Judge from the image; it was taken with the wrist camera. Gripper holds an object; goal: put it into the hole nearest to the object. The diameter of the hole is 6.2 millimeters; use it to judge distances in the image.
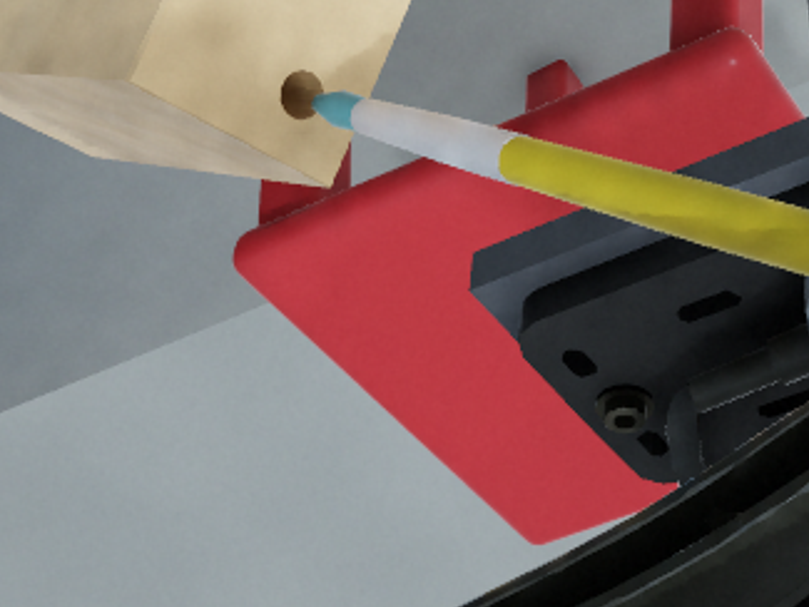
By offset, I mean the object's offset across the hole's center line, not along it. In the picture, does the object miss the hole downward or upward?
It misses downward in the picture.
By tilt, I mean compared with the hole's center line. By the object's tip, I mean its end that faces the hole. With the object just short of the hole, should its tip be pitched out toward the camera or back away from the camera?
Out toward the camera
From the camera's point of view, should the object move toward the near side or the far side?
Toward the near side.
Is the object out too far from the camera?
Yes
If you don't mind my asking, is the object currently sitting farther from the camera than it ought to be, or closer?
farther
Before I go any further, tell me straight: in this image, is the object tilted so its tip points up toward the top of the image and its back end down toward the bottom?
Yes
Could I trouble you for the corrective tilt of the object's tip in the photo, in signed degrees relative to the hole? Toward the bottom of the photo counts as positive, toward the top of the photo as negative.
+6°
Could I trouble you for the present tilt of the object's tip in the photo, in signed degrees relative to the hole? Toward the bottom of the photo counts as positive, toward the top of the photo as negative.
-6°
